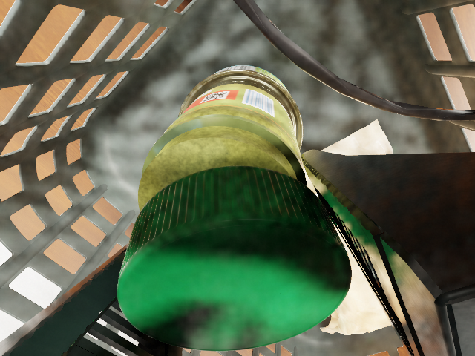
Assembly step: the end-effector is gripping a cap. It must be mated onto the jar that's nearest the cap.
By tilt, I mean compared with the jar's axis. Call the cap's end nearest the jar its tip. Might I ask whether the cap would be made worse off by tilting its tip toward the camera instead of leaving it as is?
Yes
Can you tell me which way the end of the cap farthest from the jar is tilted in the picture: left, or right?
Right
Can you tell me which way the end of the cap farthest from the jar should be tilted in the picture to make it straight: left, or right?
Left
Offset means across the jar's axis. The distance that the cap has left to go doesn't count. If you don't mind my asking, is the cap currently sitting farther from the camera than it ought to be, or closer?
farther
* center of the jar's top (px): (218, 215)
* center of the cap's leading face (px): (233, 245)
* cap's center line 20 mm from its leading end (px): (238, 301)
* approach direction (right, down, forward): [0.09, -0.50, 0.86]
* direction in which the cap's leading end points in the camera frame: [-0.09, -0.58, 0.81]
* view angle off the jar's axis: 39°
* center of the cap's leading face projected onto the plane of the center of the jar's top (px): (235, 231)
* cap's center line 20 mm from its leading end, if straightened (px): (225, 298)
